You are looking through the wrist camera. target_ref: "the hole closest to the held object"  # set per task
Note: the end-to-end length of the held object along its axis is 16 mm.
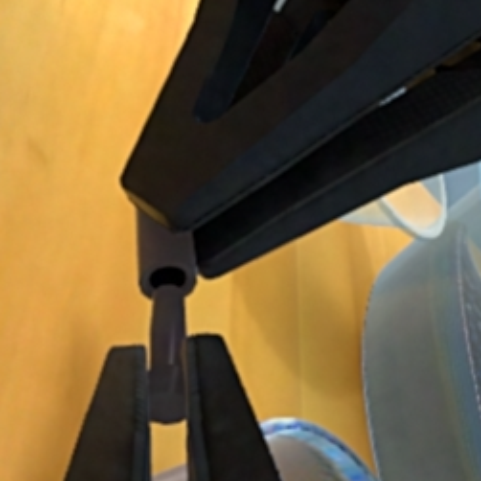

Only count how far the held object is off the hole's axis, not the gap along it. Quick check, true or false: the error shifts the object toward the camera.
False
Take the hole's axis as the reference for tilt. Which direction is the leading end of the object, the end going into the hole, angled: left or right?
right
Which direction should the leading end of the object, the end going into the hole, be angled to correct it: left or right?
left
